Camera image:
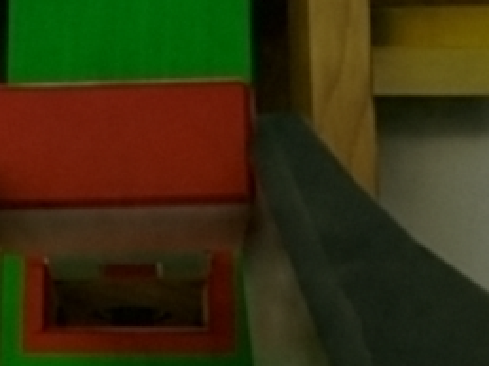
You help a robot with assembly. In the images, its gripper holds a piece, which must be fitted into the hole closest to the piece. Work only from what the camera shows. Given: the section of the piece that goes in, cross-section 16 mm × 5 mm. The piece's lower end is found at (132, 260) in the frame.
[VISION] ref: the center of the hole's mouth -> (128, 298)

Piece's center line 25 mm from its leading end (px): (123, 212)
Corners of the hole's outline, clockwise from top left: (47, 267), (209, 268), (210, 328), (46, 328)
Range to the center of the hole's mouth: 19.3 cm
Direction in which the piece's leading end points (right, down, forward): [0.06, 0.33, 0.94]
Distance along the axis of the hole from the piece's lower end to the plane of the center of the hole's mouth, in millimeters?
Hard to tell when looking along the axis: about 4 to 24 mm. A look from the side would settle it.
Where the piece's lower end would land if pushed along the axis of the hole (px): (133, 275)
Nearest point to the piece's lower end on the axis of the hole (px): (126, 283)
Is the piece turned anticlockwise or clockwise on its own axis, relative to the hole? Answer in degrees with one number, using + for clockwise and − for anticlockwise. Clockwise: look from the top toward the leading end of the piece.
-1
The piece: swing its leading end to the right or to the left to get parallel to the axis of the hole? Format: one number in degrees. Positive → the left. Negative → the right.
1
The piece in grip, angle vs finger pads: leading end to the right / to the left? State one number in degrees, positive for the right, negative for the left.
0
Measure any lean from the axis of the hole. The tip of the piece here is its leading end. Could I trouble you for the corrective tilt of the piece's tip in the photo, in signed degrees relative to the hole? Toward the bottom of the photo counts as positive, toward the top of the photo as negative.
+4°
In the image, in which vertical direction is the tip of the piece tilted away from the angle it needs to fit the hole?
Up
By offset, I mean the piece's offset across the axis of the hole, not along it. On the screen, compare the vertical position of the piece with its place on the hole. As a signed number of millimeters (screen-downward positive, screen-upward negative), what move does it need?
+2.4 mm
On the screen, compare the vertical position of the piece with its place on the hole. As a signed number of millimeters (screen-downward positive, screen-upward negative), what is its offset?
-2.4 mm
